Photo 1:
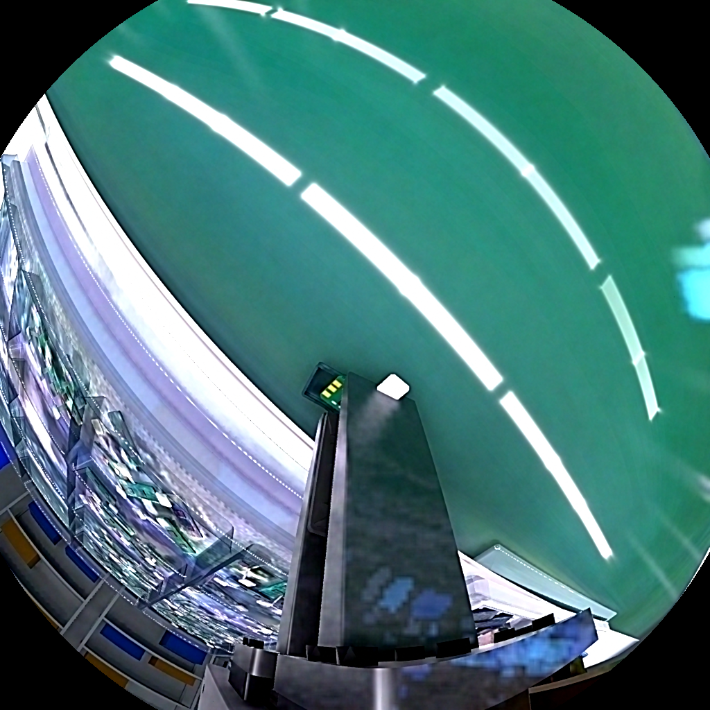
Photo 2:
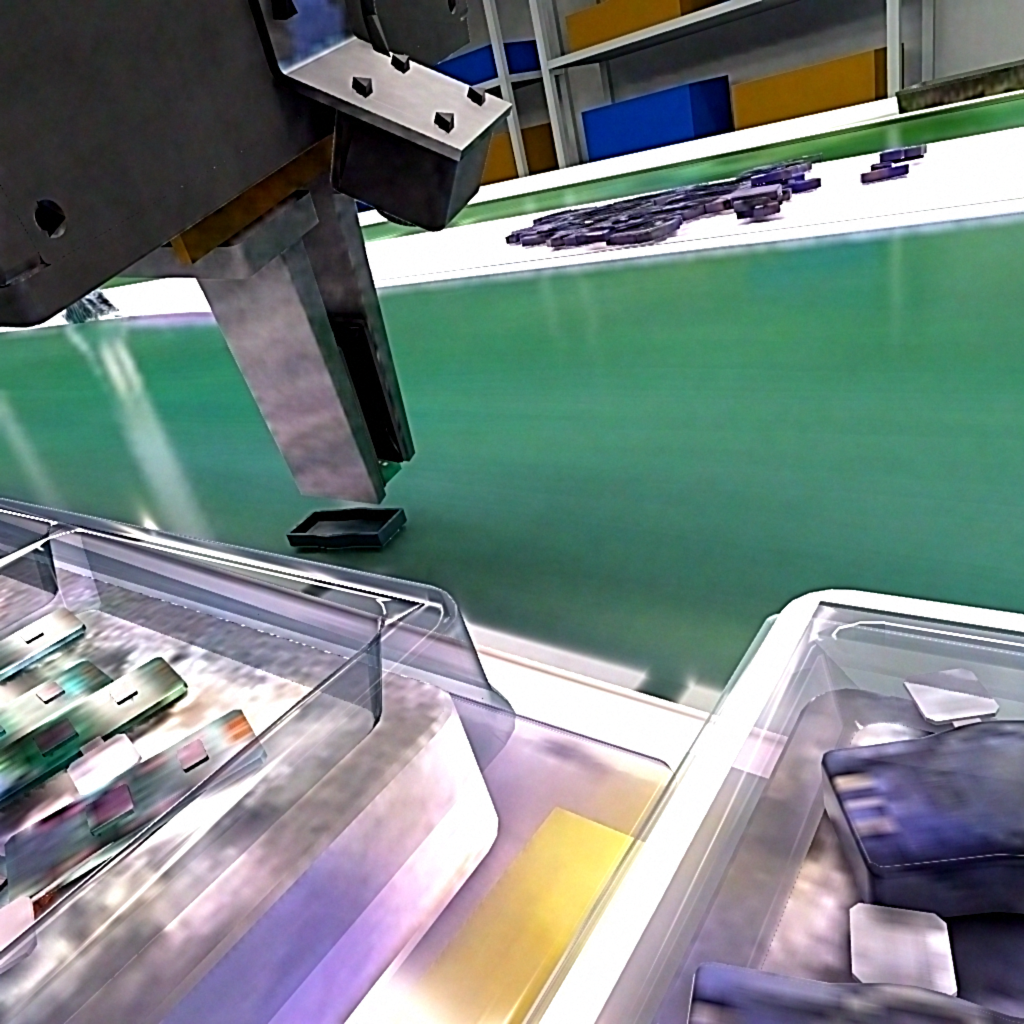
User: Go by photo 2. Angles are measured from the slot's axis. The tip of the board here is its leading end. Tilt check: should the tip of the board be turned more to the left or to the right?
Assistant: left
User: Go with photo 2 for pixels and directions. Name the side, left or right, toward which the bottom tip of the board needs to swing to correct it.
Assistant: left
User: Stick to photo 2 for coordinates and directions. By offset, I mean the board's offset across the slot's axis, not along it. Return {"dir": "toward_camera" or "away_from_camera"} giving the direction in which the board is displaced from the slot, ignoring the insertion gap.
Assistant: {"dir": "away_from_camera"}
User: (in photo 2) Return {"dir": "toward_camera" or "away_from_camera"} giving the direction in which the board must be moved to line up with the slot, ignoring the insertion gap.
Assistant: {"dir": "toward_camera"}
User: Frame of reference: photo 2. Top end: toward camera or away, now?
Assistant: toward
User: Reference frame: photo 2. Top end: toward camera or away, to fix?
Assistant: away
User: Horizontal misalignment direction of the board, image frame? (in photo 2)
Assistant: right
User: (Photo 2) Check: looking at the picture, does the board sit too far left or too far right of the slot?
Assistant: Too far right
